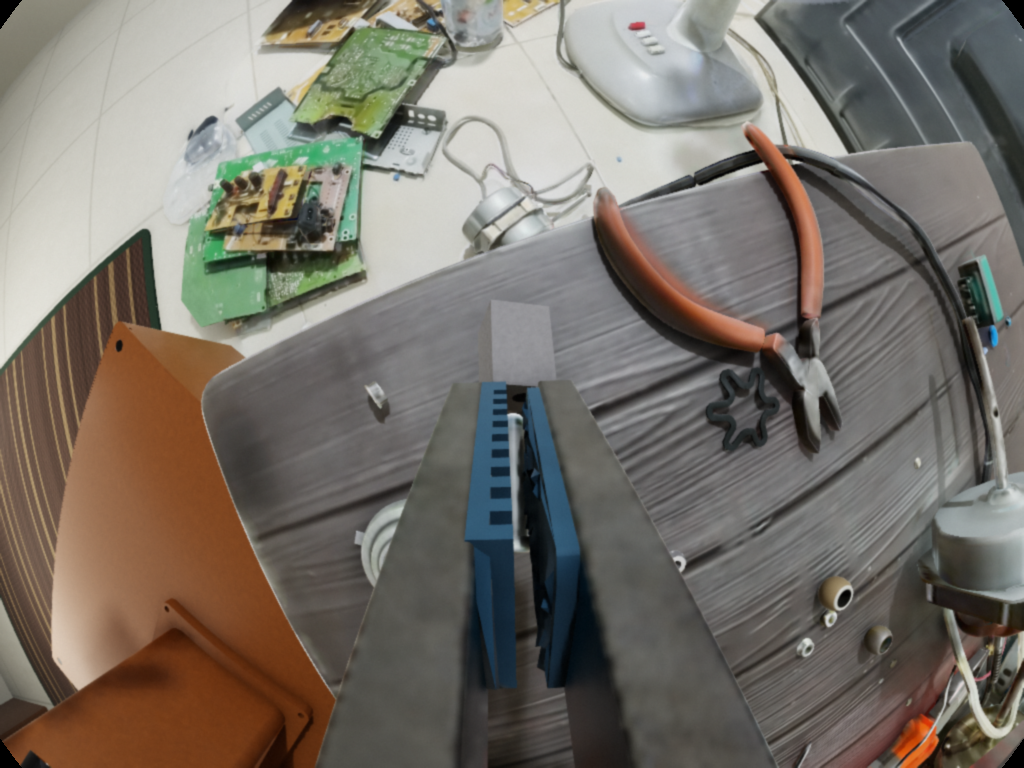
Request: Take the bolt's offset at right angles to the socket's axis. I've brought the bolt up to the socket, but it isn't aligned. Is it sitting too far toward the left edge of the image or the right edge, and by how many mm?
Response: The left edge, 2.5 mm
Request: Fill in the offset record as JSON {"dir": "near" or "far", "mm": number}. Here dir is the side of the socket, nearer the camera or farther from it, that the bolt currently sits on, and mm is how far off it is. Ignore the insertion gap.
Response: {"dir": "near", "mm": 4.7}
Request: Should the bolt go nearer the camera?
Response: No
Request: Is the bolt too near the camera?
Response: Yes
